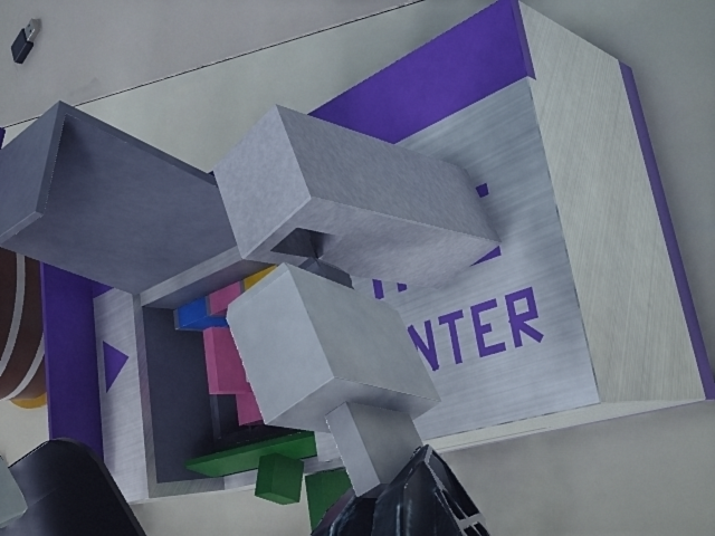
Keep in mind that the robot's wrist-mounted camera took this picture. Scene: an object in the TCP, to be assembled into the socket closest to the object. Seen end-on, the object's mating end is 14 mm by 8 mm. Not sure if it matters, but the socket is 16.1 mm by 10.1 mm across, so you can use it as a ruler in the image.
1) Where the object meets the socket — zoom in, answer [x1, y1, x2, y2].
[190, 170, 520, 500]
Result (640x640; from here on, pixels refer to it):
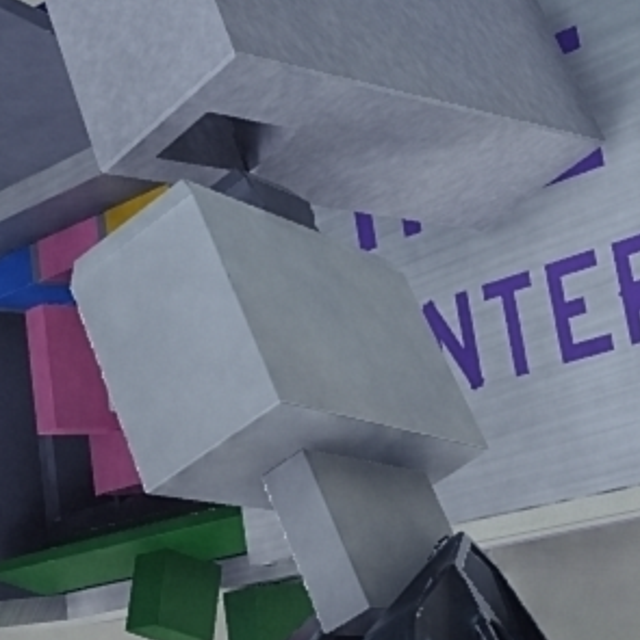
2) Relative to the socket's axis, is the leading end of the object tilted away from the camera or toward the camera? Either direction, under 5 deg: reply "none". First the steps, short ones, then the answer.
Leading end at [246, 188]
50 mm back along its center line: [407, 550]
If it were straight, that would be at [385, 566]
The difference has a component of 6.0 px toward the camera
At about 2.0 px/mm, that's 6.0 / 2.0 = 3.0 mm
Its rear end leans asin(3.0 / 50) = 3° that way, so its leading end points away from the camera
Answer: none
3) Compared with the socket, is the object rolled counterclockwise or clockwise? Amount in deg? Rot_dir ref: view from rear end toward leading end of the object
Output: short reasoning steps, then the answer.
Across its leading end, its midline runs from [226, 202] to [265, 173]
Matched to the socket, that would run from [229, 203] to [262, 172]
So it's rolled about 11° clockwise
Answer: Clockwise, 11 deg
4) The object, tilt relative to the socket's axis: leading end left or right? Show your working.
Leading end at [246, 188]
50 mm back along its center line: [407, 550]
If it were straight, that would be at [385, 566]
The difference has a component of 25.6 px right
At about 9.07 px/mm, that's 25.6 / 9.07 = 2.8 mm
Its rear end leans asin(2.8 / 50) = 3° that way, so its leading end points left
Answer: Left
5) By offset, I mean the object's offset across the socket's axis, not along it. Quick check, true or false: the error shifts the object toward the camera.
False
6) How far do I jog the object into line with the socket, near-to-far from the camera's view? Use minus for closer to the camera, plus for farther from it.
-5.7 mm
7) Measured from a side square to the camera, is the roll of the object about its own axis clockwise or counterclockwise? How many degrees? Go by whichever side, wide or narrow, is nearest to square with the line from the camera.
Counterclockwise, 25 deg
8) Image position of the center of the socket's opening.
[228, 143]
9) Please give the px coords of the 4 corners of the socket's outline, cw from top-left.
[154, 157], [207, 111], [301, 130], [248, 173]
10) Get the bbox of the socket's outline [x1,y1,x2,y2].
[154, 111, 301, 173]
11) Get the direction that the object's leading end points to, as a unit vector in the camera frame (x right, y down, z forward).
[-0.38, -0.80, 0.47]
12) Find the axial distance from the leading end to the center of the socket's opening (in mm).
3.7 mm
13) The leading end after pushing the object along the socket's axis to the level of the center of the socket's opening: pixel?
[236, 163]
